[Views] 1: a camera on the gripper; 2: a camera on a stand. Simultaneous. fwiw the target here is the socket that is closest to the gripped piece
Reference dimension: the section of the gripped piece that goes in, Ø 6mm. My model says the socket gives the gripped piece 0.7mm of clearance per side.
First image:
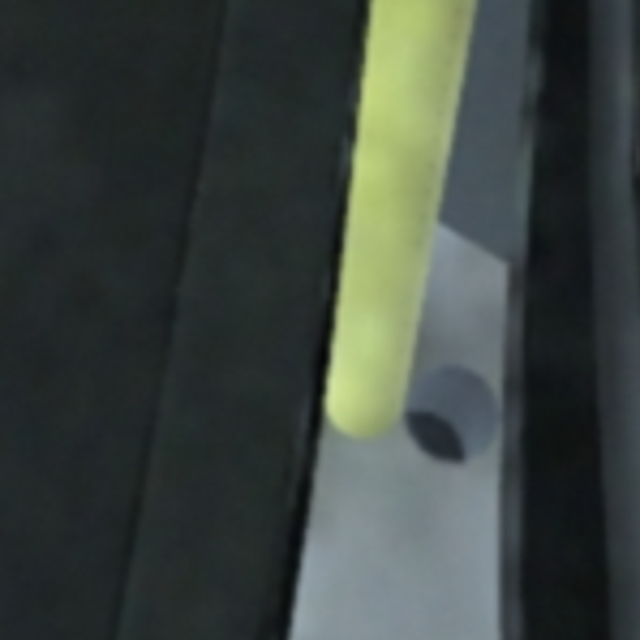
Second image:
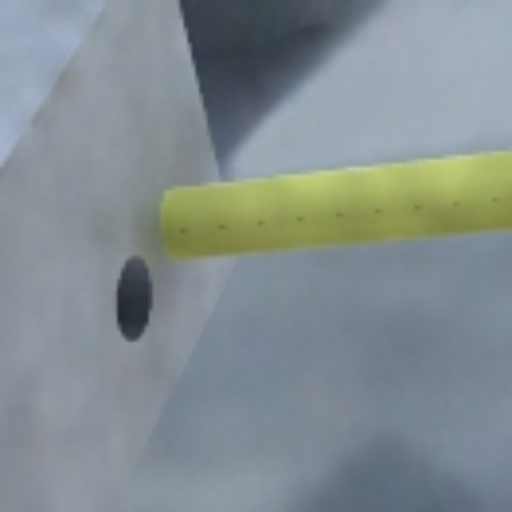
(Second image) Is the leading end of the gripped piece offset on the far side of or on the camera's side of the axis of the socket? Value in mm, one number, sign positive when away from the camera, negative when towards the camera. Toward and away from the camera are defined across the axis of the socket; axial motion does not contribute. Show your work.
The second image: leading end at (173, 224), socket at (134, 299)
The first image: leading end at (363, 398), socket at (452, 413)
Let g be the gap along the axis, d the offset away from the second image's camera, and s the offset downward in the second image
s ≈ -6.3 mm
In the second image it looks 2.9 mm out along the axis: 0.91 g + 0.41 d + 0.01 s = 2.9
In the first image it looks -5.8 mm across the axis (right is positive): -0.86 d + 0.51 s = -5.8
Solving: g = 1.9 mm, d = 3.0 mm
Answer: 3.0
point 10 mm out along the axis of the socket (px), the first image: (474, 385)
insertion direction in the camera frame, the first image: [-0.08, 0.35, 0.93]
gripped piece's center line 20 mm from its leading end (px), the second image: (409, 200)
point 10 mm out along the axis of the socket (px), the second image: (246, 303)
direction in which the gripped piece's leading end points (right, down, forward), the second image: [-0.89, -0.01, 0.46]
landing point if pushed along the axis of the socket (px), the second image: (152, 224)
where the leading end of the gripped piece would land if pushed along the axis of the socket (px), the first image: (360, 403)
